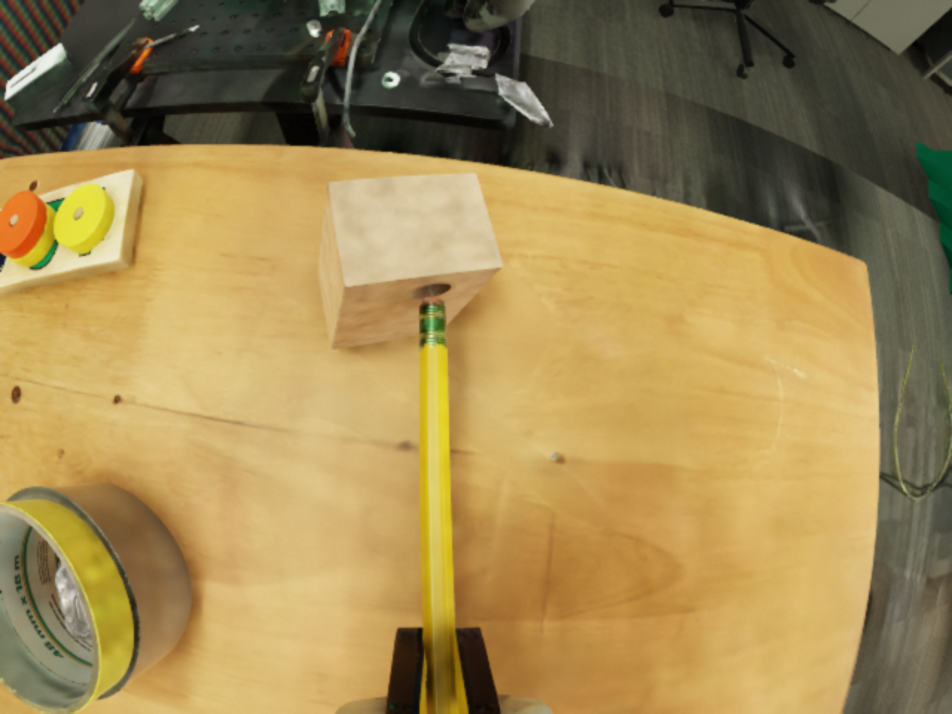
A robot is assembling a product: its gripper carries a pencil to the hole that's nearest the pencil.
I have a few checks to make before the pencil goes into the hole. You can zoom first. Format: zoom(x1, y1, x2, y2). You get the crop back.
zoom(360, 240, 510, 390)
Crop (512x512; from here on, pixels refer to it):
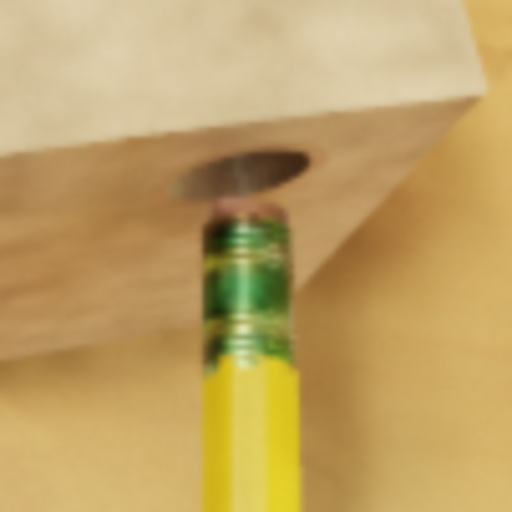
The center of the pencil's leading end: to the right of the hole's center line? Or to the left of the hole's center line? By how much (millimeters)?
right, 0.2 mm
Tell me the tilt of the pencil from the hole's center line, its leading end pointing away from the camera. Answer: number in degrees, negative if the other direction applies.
+14
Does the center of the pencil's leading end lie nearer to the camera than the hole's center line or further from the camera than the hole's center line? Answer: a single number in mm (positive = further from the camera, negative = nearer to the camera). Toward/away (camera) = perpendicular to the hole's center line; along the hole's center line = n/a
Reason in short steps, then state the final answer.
Leading end at (248, 199), hole at (240, 176)
Gap along the axis ≈ 1.1 mm
Pushed straight in, it lands at (245, 188)
Its miss has a component of 12.5 px further from the camera
Scale that way ≈ 3.13 px/mm
Offset = 12.5 / 3.13 = 4.0 mm
Answer: +4.0
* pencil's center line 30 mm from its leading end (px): (249, 492)
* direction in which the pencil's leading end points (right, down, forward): [-0.04, -0.92, 0.39]
